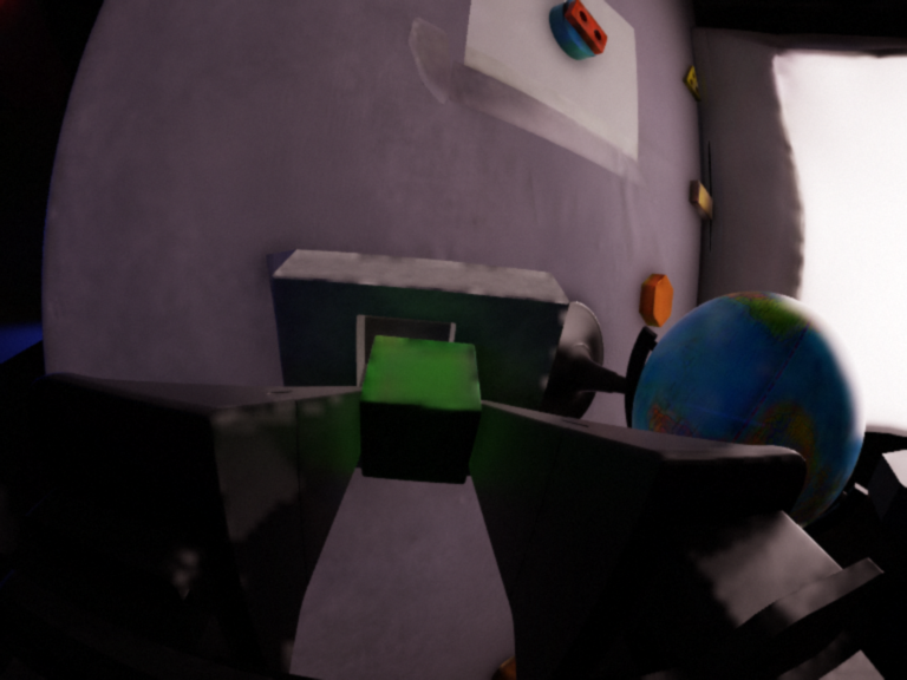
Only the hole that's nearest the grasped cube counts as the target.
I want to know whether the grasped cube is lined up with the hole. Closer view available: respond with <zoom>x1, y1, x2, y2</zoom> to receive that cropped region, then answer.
<zoom>280, 280, 550, 550</zoom>
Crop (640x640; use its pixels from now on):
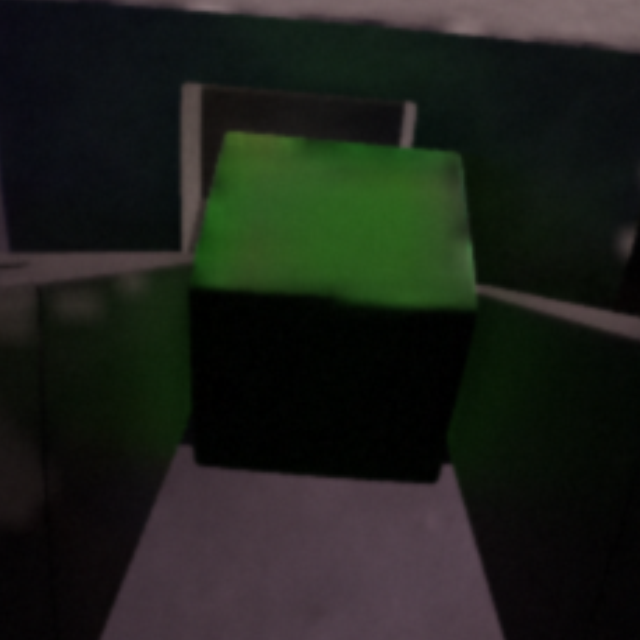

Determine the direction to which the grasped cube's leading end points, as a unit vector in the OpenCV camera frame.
[-0.02, -0.54, 0.84]

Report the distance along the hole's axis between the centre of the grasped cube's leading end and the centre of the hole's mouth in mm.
4.6 mm

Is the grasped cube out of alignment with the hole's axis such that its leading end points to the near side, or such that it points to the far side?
near side

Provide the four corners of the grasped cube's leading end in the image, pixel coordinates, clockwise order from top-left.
[224, 127], [461, 149], [429, 322], [222, 304]

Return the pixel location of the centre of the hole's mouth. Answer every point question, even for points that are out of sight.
[292, 191]

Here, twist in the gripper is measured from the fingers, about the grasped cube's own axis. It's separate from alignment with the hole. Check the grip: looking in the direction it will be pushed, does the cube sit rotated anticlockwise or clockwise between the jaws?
It sits rotated anticlockwise between the jaws.

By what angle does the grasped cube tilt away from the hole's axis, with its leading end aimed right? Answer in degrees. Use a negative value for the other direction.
0

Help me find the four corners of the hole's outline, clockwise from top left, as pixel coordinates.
[180, 82], [418, 102], [392, 286], [182, 269]

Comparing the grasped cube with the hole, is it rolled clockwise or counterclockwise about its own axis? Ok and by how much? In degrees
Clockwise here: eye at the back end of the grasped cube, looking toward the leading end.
0 deg

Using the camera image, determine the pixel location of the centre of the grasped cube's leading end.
[334, 232]

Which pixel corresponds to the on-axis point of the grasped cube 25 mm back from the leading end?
[324, 383]

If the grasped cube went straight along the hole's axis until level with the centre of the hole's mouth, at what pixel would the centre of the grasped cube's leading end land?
[335, 211]

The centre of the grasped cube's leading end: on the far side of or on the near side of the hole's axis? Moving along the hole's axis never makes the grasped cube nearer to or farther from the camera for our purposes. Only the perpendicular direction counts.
far side

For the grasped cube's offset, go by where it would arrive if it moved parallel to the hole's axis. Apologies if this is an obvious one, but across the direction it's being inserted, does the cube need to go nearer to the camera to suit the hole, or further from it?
nearer
